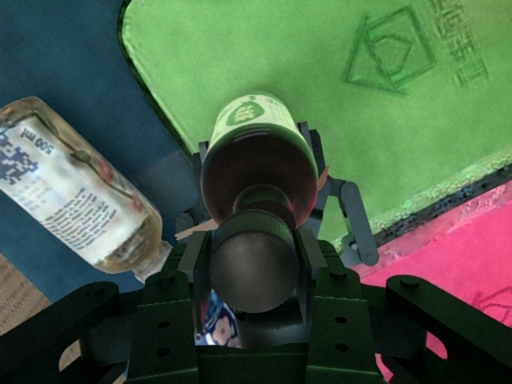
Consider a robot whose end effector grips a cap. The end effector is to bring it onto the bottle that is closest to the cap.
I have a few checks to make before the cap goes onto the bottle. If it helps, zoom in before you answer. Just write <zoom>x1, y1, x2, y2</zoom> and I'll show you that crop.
<zoom>190, 160, 330, 300</zoom>
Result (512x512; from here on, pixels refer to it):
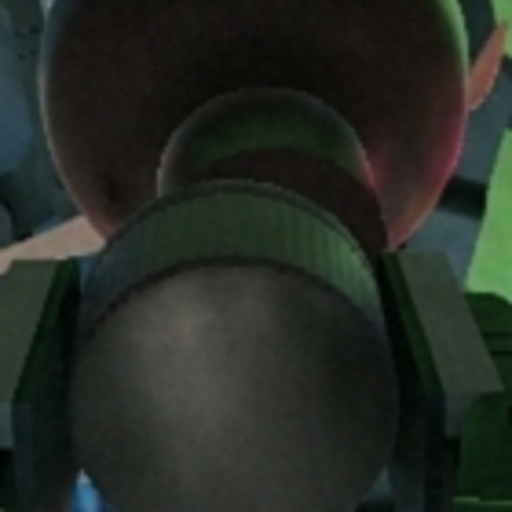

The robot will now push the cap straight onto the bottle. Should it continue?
No. Swing the cap's rear end 5.0° farther from the camera, pivoting on its leading end. Move the cap 5.1 mm right. Then guide it straight on.

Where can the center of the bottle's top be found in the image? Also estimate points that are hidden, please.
(271,255)

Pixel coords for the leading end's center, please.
(230,318)

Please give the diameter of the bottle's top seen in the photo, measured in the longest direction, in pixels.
234 px

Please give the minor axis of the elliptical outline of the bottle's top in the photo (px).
210 px

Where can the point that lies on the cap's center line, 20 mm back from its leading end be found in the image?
(232,404)

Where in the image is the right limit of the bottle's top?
(390,246)

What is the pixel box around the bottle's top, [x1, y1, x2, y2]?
[154, 146, 388, 358]

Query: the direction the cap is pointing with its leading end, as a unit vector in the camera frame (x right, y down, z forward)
[-0.01, -0.28, 0.96]

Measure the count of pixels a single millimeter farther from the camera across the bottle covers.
7.6

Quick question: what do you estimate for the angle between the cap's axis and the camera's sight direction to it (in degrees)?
24.2°

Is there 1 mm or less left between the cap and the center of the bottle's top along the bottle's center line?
No

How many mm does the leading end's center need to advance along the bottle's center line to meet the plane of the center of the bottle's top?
14.2 mm

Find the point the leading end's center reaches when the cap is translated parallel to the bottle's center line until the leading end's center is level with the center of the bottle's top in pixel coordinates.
(228,259)
